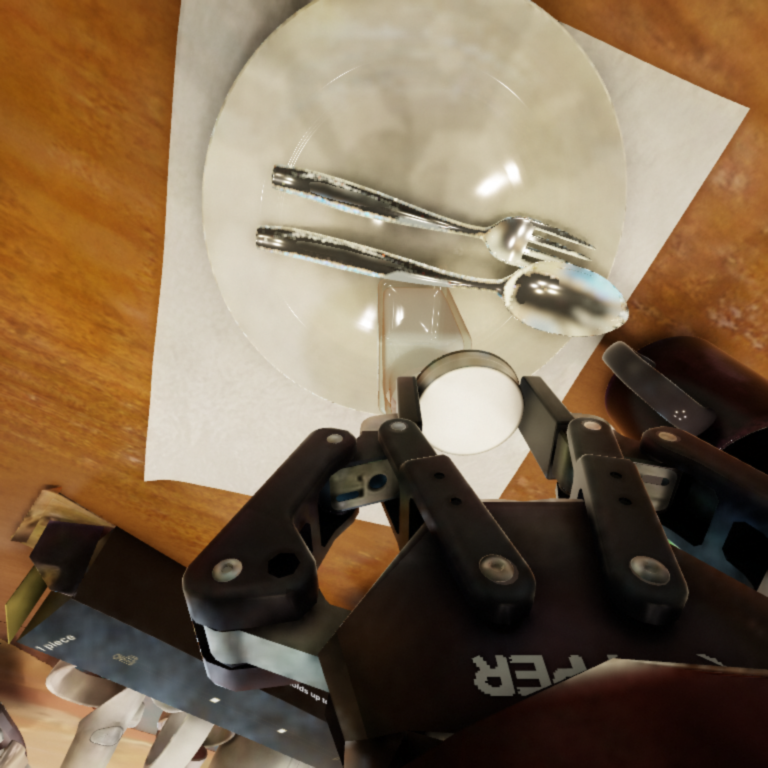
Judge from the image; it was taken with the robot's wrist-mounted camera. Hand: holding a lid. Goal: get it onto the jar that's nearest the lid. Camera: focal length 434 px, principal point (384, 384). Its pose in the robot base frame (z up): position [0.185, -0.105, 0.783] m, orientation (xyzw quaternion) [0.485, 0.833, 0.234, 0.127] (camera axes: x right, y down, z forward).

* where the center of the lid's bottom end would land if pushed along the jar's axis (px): (461, 389)
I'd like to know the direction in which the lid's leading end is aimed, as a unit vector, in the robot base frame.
[0.00, 0.00, -1.00]
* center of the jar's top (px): (428, 404)
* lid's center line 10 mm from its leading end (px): (468, 411)
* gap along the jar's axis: 6 mm
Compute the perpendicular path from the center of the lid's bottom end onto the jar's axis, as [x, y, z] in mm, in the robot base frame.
[12.9, -7.7, 0.0]
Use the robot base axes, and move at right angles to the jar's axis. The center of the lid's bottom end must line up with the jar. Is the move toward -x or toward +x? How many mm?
+x, 13 mm
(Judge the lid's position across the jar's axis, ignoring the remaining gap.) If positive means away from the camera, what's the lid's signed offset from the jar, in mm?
-3 mm
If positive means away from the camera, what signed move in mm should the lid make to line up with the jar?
+3 mm
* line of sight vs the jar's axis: 34°
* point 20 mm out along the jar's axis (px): (434, 433)
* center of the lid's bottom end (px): (464, 397)
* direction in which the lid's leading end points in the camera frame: [-0.01, -0.51, 0.86]
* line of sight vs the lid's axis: 34°
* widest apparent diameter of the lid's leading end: 111 px
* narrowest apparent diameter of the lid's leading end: 90 px
